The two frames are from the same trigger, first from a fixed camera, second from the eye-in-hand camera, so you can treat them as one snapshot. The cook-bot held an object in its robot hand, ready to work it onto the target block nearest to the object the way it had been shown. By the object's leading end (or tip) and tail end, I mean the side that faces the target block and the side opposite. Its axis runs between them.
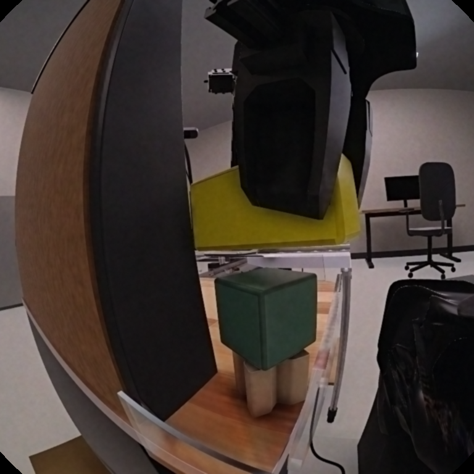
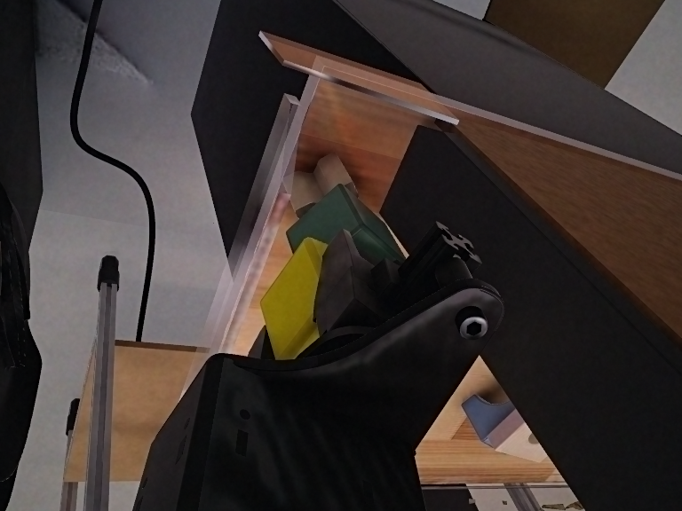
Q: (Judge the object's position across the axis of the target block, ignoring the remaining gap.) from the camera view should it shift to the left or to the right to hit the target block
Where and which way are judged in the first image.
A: to the left
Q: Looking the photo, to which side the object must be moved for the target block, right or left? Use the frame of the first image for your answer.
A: Left
